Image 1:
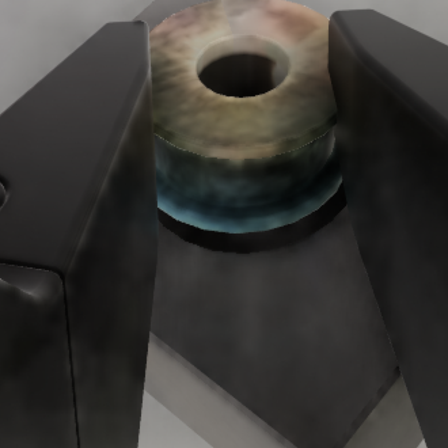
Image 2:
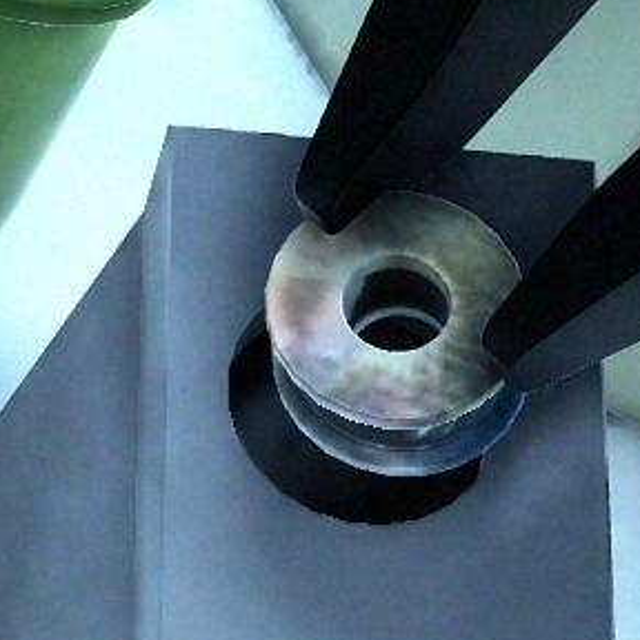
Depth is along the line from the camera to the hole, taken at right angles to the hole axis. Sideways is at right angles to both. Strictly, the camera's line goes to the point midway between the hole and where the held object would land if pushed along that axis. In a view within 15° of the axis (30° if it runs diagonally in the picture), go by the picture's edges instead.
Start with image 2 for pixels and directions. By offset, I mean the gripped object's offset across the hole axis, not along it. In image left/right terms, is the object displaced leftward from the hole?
No
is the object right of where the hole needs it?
yes
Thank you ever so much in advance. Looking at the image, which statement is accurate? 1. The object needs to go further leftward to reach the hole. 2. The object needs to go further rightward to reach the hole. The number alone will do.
1
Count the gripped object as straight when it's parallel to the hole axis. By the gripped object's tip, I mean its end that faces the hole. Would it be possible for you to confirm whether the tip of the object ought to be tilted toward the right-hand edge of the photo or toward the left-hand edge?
It ought to be tilted toward the left-hand edge.
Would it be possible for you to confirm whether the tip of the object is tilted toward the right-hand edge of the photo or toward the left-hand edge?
It is tilted toward the right-hand edge.
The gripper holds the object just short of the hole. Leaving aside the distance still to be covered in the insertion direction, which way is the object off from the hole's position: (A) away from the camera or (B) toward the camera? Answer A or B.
A
